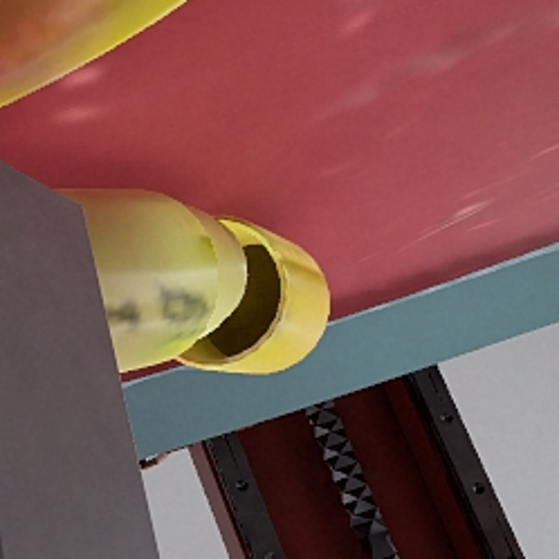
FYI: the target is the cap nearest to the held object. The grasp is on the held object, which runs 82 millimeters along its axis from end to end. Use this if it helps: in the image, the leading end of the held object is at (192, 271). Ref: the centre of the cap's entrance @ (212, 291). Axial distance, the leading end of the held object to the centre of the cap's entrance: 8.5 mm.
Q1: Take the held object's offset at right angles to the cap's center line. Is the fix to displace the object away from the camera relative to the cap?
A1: No
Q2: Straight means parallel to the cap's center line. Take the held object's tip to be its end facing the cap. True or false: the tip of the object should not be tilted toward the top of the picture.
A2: True
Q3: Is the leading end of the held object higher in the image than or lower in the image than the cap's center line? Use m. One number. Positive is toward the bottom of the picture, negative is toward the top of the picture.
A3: -0.0021
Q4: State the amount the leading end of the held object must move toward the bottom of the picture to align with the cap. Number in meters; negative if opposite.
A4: 0.0021
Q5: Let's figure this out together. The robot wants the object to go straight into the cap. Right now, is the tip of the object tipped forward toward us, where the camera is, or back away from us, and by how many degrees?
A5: Forward toward us, 5 degrees.
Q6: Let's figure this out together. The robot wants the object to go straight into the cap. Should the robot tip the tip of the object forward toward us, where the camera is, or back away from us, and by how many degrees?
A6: Back away from us, 5 degrees.
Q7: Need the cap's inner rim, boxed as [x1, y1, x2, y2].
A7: [148, 224, 281, 360]
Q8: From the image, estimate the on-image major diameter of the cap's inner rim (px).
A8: 137 px
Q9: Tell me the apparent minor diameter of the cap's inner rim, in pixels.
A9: 130 px
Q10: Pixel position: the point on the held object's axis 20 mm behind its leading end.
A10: (124, 279)
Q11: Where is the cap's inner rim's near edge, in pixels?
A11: (278, 311)
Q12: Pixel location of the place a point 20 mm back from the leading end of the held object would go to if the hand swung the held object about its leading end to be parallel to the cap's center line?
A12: (141, 255)
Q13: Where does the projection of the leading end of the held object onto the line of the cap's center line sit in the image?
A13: (193, 286)
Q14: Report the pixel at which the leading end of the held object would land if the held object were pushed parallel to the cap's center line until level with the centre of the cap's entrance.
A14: (211, 277)
